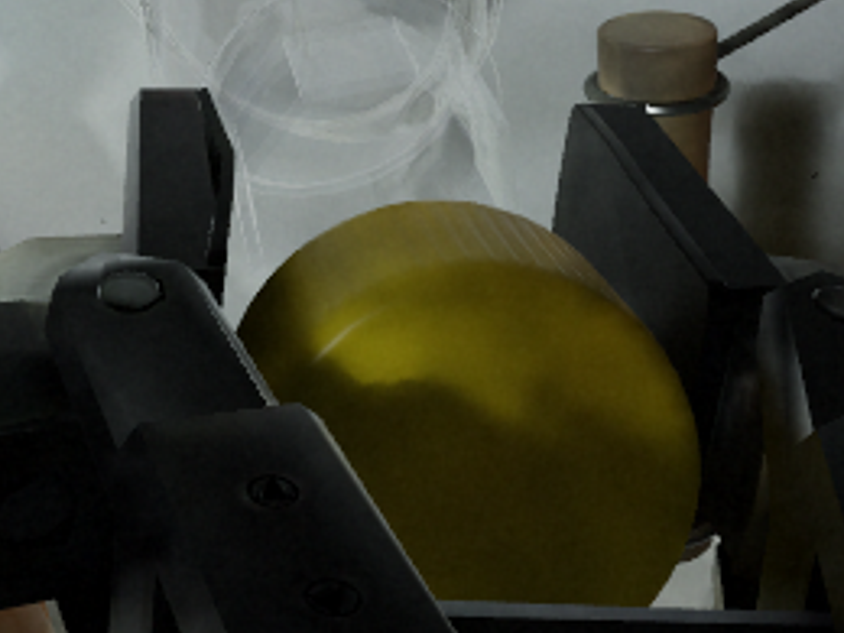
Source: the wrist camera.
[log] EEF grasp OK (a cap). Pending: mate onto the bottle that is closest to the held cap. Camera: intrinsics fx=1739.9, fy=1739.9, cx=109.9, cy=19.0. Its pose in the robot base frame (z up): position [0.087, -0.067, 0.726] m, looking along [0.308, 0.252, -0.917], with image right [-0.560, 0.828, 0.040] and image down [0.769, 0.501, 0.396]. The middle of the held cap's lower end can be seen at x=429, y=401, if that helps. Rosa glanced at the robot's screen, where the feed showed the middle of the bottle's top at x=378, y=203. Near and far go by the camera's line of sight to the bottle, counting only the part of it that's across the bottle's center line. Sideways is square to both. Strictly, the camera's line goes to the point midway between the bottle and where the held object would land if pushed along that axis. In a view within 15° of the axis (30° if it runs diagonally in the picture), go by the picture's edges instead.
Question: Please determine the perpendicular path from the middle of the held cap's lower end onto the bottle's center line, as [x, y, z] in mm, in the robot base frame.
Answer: [-1.9, 0.4, 0.0]

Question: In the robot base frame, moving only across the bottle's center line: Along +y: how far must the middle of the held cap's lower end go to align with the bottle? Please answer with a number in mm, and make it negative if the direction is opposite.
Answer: +0.4

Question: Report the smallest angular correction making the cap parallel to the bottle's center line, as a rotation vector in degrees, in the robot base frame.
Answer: [-8, 11, 0]

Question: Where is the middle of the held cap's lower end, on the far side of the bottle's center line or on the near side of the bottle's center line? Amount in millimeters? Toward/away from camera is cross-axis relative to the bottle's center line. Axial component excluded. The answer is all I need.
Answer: far side, 0.8 mm

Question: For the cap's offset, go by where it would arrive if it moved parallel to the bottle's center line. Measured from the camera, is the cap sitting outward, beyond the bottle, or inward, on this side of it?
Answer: Outward

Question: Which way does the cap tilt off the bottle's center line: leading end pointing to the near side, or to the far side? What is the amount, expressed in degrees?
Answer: far side, 12.5°

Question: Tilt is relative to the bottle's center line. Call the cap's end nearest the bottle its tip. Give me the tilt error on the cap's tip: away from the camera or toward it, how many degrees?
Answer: Away from the camera, 12.5°

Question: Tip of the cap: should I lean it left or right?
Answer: Right.

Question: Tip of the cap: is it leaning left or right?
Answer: Left.

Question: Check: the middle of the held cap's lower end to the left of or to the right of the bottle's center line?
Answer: left

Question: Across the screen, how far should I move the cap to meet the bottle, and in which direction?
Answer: 1.7 mm to the right

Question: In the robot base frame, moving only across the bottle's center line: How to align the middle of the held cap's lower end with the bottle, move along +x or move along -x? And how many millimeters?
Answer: -x, 1.9 mm
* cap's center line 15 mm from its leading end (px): x=472, y=481
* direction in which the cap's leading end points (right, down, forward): [-0.03, -0.18, 0.98]
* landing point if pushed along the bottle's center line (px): x=364, y=214
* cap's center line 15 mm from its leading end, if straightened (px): x=471, y=521
